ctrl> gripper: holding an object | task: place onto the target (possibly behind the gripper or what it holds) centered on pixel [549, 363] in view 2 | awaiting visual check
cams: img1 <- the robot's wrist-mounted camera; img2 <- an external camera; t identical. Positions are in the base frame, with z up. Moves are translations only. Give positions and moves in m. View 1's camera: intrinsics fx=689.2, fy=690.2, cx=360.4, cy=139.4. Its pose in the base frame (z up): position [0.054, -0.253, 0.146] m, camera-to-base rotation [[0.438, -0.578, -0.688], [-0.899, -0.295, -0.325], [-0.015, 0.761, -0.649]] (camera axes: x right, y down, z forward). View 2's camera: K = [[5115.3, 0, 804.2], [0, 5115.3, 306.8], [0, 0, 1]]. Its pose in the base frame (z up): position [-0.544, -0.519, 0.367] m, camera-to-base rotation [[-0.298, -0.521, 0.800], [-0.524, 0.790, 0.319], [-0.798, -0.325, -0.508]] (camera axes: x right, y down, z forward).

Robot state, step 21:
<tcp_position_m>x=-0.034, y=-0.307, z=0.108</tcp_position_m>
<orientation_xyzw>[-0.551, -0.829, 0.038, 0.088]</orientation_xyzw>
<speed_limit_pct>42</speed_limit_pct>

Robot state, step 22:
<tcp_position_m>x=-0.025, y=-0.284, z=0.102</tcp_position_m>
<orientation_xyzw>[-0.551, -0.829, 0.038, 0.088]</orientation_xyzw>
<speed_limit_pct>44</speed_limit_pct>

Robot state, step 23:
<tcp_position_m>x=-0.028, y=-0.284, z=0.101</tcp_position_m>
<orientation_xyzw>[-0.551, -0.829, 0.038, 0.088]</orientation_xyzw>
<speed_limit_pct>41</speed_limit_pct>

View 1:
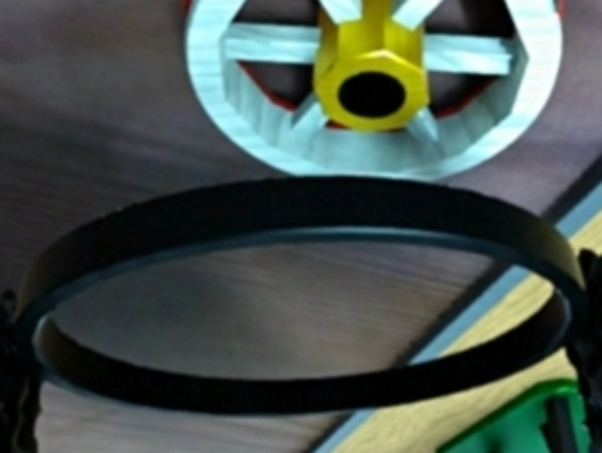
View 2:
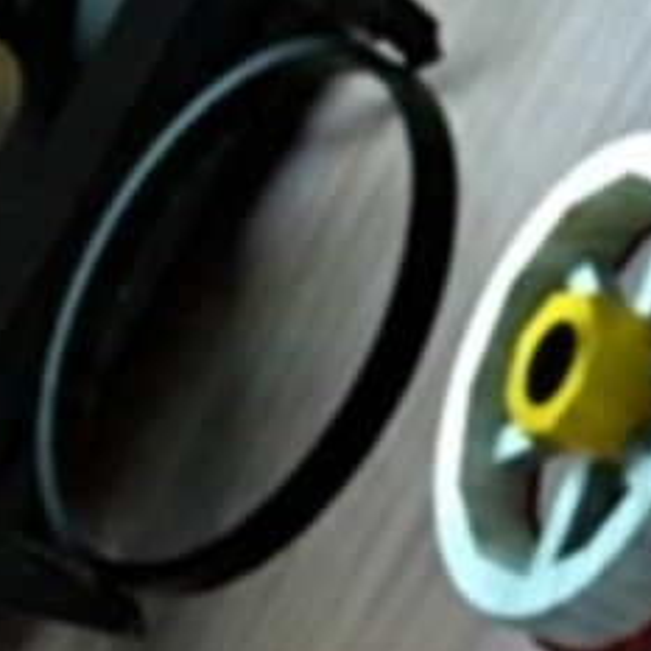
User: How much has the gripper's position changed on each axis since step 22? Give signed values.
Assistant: x=-0.003, y=0.000, z=-0.001

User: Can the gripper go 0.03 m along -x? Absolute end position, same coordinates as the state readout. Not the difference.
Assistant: x=-0.058, y=-0.284, z=0.101

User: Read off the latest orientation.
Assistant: [-0.551, -0.829, 0.038, 0.088]
